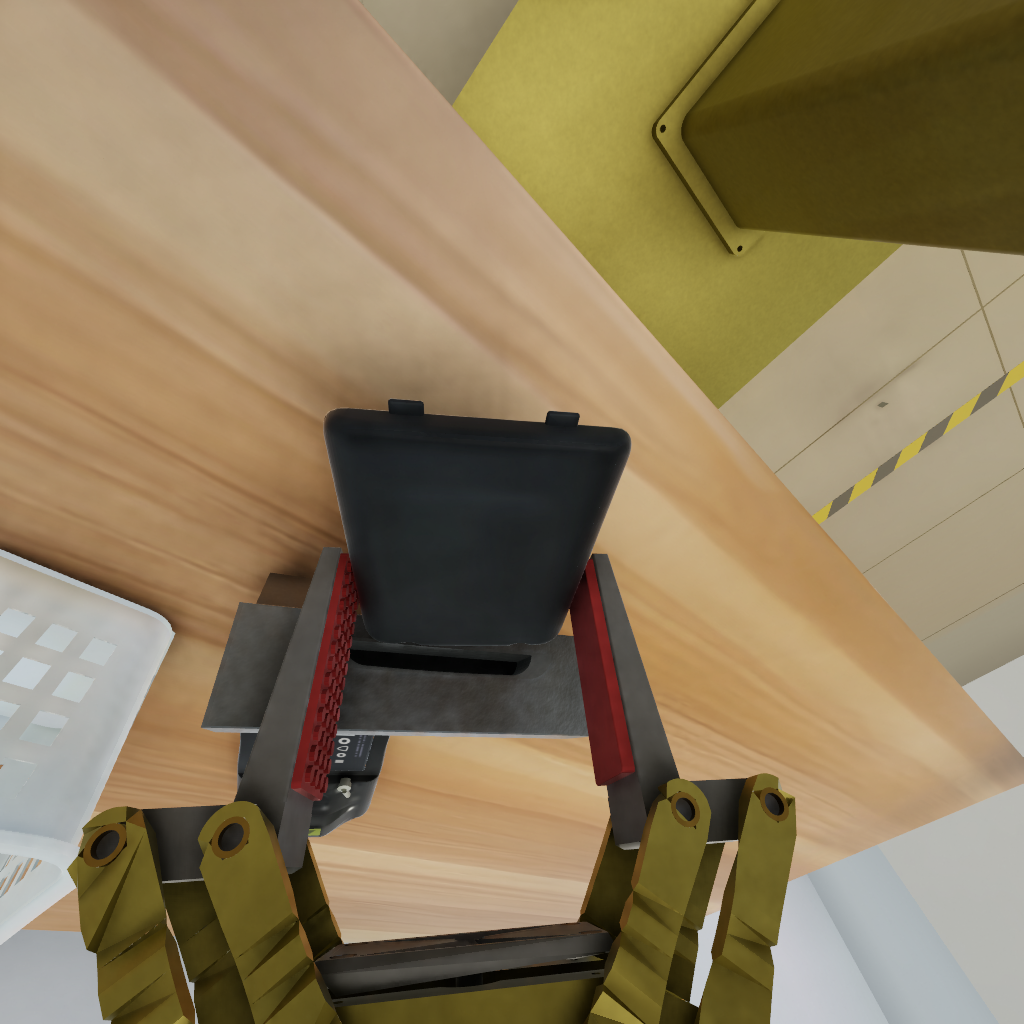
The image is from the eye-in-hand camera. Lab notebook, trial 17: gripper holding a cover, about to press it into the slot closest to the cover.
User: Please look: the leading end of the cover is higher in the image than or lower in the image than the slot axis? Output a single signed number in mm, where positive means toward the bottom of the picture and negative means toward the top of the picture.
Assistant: -5.4
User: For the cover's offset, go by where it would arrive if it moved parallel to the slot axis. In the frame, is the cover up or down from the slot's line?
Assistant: It's up from the line in the frame.
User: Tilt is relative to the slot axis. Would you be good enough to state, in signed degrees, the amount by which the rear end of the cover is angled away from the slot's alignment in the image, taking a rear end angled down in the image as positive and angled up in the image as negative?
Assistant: -15°
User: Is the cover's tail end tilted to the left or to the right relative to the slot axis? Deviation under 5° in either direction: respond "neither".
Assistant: Left
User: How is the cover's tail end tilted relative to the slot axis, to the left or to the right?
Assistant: Left
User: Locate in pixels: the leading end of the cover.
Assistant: (464, 639)
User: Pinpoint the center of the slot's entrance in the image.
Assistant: (443, 659)
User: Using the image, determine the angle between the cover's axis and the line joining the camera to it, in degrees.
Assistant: 29°
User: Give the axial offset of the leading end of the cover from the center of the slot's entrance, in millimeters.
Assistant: 9.6 mm
